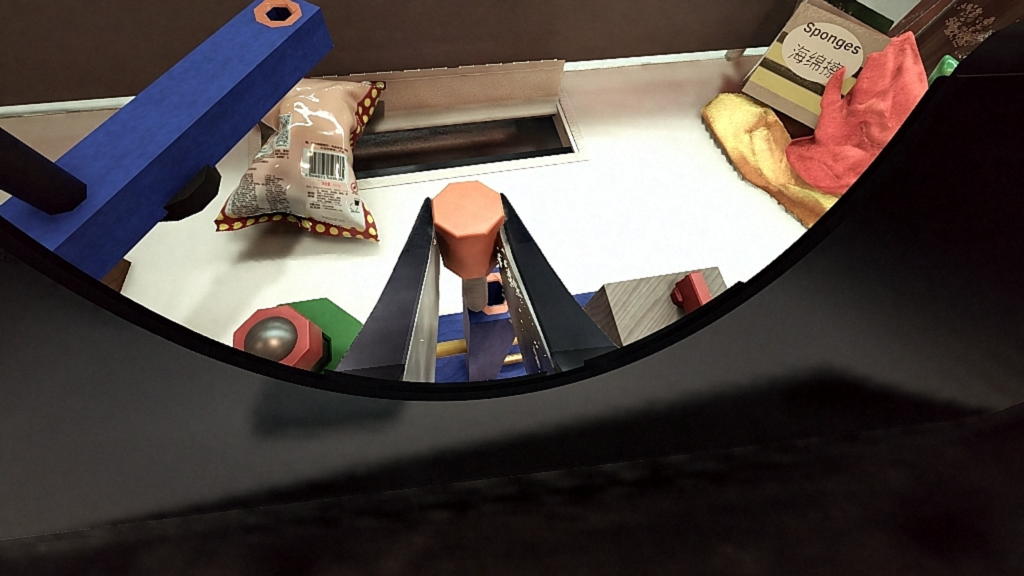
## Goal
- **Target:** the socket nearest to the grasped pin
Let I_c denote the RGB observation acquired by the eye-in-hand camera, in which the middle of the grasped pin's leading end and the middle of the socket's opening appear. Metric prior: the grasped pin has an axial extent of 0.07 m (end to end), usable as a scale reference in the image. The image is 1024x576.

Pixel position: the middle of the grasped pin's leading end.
(476,305)
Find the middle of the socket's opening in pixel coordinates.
(493,293)
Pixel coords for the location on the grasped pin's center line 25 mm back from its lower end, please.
(474,279)
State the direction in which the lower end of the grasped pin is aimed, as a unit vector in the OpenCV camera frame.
[-0.05, 0.44, 0.90]
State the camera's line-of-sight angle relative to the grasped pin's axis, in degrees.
24
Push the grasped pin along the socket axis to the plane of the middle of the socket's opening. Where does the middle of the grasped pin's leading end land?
(476,305)
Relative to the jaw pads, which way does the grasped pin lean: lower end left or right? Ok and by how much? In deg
0°
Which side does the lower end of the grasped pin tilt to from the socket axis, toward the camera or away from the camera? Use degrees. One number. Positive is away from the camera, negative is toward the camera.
-4
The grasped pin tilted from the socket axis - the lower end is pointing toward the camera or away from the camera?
Toward
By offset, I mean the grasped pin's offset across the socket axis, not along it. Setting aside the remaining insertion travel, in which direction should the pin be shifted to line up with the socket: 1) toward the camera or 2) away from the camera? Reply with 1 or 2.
2
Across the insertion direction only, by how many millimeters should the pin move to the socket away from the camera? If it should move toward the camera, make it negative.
+7.0 mm
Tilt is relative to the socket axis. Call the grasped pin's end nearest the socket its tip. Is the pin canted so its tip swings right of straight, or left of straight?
Right
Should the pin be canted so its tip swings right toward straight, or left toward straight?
Left
